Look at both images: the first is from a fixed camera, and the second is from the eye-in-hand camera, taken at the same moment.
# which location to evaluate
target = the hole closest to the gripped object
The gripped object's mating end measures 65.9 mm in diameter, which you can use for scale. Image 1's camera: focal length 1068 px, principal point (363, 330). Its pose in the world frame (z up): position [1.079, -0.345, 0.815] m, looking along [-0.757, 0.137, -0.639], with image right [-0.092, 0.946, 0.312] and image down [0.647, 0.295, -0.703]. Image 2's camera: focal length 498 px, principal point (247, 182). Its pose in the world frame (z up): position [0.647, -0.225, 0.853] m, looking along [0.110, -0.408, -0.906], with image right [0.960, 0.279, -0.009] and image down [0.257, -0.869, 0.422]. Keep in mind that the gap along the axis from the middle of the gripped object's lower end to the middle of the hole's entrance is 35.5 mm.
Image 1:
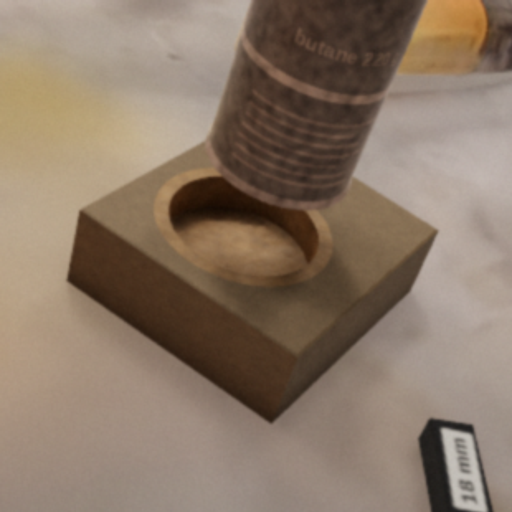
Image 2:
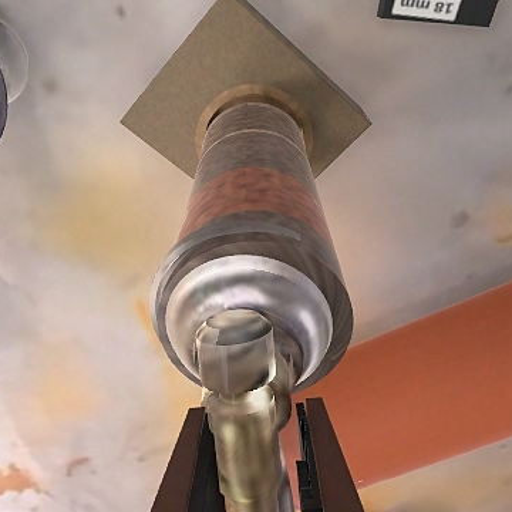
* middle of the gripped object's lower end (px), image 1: (278, 163)
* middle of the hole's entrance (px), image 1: (245, 224)
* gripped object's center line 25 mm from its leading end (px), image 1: (295, 116)
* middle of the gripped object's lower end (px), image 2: (253, 152)
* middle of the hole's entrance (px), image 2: (254, 142)
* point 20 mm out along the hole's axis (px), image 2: (254, 152)
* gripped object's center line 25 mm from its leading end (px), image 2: (253, 166)
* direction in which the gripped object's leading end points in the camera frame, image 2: [0.01, -0.39, 0.92]
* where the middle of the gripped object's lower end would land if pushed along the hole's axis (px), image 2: (253, 134)
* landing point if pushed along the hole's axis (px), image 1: (258, 225)
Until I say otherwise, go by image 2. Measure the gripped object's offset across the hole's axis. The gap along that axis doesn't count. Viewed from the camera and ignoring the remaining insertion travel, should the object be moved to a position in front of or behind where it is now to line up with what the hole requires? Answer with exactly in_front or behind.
behind
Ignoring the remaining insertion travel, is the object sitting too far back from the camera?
No.
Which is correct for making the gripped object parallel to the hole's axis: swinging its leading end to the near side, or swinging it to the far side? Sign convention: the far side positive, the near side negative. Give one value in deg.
-2
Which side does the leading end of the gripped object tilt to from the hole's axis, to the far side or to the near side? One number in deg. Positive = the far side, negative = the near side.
2
